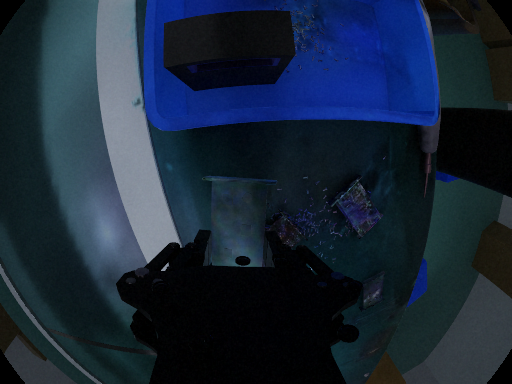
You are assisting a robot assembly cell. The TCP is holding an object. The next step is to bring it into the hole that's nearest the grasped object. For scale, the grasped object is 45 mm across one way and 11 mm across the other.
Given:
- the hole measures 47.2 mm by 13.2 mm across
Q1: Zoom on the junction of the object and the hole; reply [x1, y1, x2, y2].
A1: [50, 10, 350, 310]
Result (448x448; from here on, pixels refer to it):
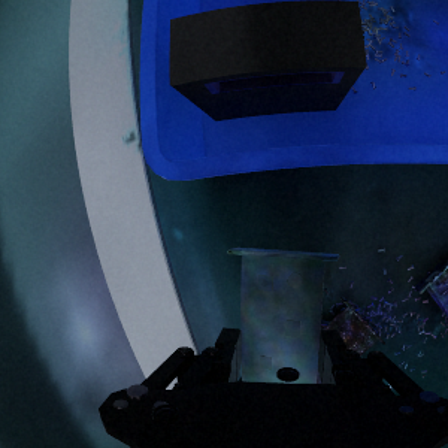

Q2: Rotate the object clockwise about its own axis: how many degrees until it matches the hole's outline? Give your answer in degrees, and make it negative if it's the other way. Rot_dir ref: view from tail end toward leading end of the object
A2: 12

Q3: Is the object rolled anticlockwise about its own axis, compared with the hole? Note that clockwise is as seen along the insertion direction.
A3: Yes

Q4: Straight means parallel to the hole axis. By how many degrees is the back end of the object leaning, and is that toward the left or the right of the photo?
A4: 8°, toward the left.

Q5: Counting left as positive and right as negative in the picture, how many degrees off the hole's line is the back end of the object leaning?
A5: 8°

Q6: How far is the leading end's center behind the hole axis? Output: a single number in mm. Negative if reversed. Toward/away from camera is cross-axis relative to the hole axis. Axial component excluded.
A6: 0.7

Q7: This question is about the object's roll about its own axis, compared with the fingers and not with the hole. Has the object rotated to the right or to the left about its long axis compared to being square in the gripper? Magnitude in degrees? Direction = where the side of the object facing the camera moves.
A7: Left, 14°

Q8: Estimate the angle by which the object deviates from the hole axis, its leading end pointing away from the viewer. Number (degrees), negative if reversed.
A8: 7

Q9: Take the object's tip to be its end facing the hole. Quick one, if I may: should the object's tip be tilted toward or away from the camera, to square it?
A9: Toward
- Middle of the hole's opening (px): (274,80)
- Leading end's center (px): (283,251)
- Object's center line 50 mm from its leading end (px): (279,364)
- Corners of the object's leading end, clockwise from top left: (227,249), (236,247), (339,254), (338,256)
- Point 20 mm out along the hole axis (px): (277,128)
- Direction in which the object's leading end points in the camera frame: [0.05, -0.99, -0.16]

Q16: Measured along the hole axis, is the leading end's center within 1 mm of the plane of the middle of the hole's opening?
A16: No
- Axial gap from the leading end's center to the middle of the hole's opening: 69.6 mm
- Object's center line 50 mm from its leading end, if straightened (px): (294,357)
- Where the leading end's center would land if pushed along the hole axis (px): (269,81)
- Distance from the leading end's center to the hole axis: 2.0 mm
